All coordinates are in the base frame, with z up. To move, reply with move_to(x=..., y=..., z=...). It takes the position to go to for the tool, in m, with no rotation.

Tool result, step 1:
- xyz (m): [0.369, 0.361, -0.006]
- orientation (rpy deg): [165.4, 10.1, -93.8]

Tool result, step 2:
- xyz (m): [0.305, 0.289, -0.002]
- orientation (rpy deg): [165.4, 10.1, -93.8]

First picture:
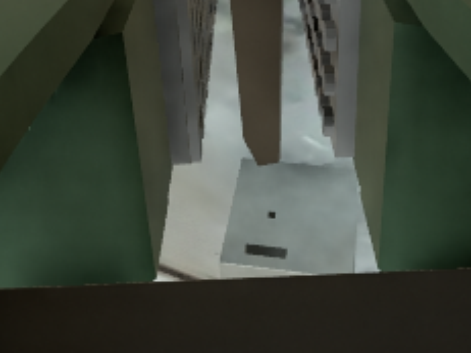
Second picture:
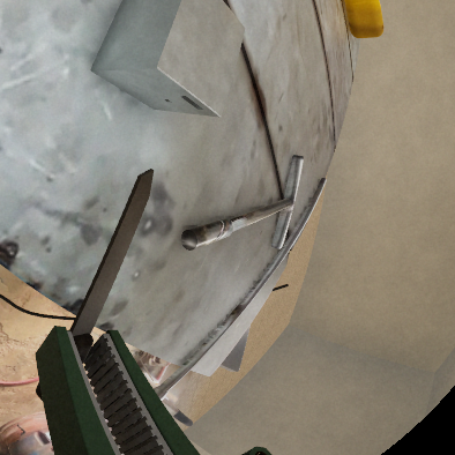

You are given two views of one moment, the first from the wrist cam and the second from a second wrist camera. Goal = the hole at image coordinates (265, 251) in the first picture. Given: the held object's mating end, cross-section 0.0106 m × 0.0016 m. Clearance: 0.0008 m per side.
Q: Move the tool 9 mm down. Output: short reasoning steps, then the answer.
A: Now at [0.305, 0.289, -0.002]
Move by [0.000, 0.000, -0.009]
x: 0.305 + 0.000 = 0.305
y: 0.289 + 0.000 = 0.289
z: -0.002 - 0.009 = -0.011
So: move_to(x=0.305, y=0.289, z=-0.011)
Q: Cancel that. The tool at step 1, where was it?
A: [0.369, 0.361, -0.006]
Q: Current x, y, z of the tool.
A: [0.305, 0.289, -0.002]
